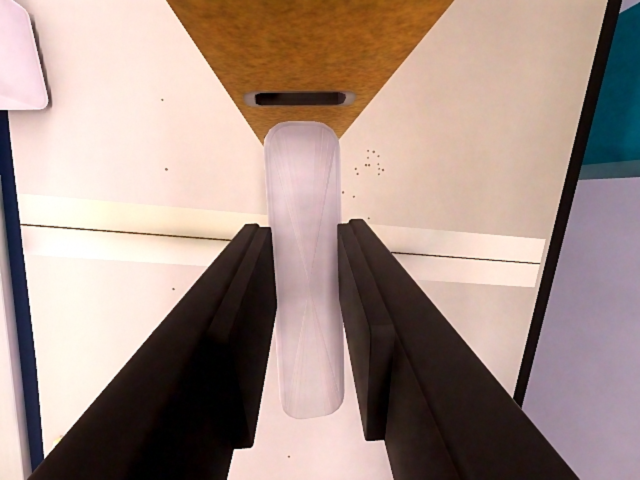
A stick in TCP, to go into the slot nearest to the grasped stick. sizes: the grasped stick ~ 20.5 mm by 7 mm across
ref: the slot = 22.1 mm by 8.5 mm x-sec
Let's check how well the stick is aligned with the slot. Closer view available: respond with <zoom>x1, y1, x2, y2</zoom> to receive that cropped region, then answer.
<zoom>80, 10, 470, 400</zoom>
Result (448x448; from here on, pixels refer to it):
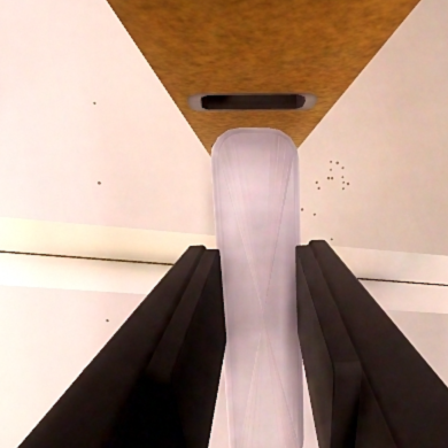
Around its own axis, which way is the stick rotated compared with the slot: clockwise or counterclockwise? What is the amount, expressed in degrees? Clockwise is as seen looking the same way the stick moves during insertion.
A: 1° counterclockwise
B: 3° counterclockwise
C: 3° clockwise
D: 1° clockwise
C
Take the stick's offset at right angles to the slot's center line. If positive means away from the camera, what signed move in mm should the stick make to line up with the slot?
-5.1 mm
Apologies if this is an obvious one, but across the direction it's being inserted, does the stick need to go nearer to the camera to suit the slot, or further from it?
nearer
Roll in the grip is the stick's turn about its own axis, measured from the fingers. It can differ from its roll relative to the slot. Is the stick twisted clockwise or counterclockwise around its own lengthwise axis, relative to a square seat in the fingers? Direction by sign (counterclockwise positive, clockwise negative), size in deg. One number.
-7
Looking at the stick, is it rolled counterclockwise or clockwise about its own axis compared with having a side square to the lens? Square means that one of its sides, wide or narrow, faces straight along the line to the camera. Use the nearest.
clockwise
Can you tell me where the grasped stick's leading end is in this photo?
(254, 128)
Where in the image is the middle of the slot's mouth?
(253, 102)
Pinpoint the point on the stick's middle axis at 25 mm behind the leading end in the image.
(258, 237)
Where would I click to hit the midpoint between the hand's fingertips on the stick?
(260, 288)
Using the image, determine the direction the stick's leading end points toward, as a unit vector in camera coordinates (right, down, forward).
[-0.03, -0.98, -0.17]
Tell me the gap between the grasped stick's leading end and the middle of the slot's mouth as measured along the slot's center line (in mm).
3.8
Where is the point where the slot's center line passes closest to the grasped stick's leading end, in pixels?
(254, 122)
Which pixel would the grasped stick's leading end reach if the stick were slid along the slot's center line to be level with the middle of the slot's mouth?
(253, 110)
